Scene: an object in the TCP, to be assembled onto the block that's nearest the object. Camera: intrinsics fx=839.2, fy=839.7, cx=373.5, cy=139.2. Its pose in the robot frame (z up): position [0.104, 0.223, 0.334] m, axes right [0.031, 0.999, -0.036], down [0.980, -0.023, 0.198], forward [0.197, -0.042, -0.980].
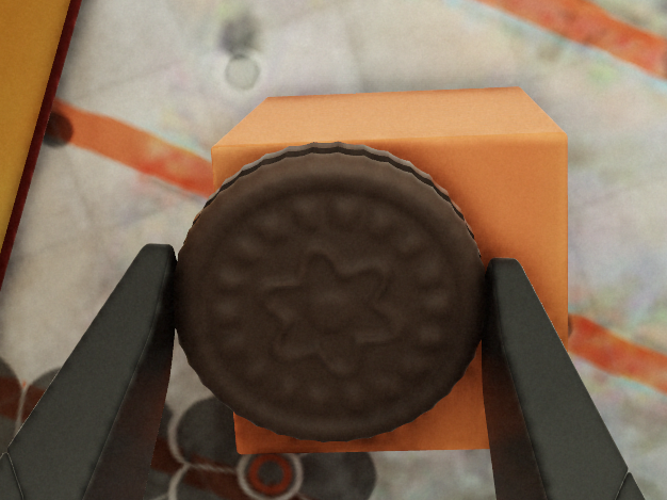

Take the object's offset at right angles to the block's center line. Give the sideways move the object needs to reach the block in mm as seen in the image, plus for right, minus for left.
+10.7 mm
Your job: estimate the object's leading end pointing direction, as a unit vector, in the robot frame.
[-0.10, -0.05, -0.99]
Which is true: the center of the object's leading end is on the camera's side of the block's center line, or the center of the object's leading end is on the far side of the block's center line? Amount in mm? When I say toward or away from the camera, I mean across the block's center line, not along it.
camera's side, 5.3 mm
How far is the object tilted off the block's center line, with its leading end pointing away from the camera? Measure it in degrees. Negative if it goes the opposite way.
-5
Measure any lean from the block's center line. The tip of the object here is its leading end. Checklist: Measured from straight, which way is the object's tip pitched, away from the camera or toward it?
The tip is pitched 5° toward the camera.
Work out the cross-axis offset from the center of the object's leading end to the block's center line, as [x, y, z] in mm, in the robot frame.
[6.9, 9.7, 0.0]
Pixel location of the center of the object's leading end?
[331, 282]
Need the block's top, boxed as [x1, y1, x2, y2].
[207, 131, 570, 458]
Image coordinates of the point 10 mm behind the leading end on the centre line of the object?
[329, 313]
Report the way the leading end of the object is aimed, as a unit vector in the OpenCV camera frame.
[-0.02, -0.29, 0.96]
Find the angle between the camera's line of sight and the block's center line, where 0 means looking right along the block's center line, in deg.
22°
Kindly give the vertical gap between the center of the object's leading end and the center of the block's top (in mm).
7.9 mm
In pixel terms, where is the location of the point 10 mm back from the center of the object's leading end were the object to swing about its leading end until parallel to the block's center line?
[326, 307]
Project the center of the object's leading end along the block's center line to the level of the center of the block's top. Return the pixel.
[335, 265]
